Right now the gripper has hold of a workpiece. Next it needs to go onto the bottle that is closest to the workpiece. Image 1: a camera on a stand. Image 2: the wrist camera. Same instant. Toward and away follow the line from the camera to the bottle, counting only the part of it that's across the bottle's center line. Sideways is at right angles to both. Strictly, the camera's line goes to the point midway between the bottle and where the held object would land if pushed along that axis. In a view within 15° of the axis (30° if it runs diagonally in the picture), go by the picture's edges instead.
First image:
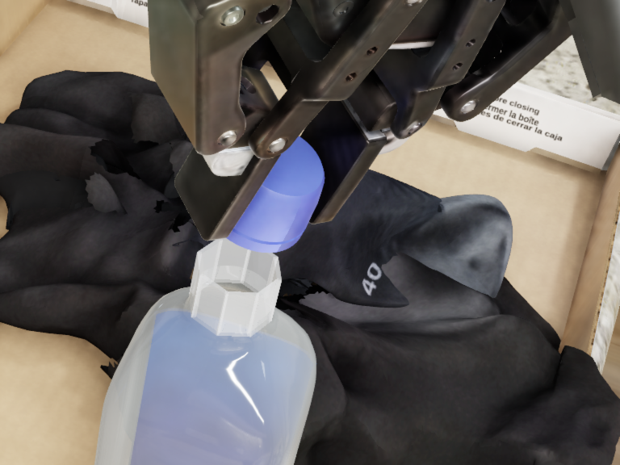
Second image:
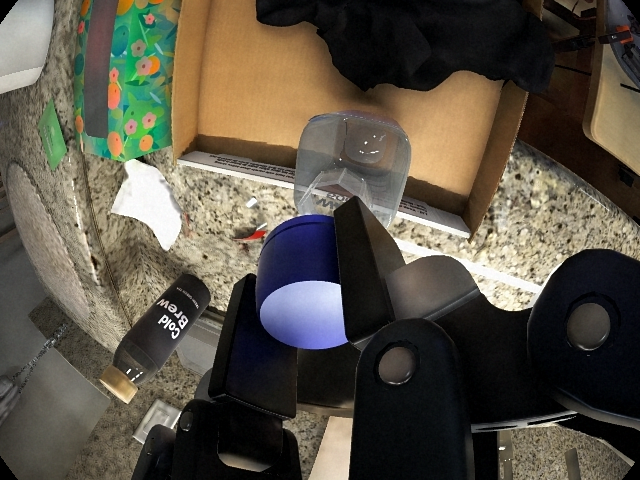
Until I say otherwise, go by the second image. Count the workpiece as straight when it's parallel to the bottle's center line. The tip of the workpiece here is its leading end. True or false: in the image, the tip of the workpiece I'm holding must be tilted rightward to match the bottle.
True
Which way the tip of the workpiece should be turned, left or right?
It should be turned to the right.
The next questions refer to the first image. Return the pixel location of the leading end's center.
[251, 210]
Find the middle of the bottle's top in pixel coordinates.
[239, 266]
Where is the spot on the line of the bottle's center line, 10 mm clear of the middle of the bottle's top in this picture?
[245, 241]
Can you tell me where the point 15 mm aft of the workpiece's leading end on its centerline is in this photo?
[272, 175]
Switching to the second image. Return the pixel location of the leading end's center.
[314, 261]
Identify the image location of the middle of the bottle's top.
[331, 213]
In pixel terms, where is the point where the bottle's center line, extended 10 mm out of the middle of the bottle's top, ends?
[326, 226]
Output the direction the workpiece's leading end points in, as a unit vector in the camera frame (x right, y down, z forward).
[-0.01, -0.57, 0.82]
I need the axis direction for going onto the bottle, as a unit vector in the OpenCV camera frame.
[0.22, -0.49, 0.84]
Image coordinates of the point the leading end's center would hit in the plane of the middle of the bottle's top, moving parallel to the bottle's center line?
[331, 222]
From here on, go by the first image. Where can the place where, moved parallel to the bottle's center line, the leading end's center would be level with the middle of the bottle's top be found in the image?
[236, 274]
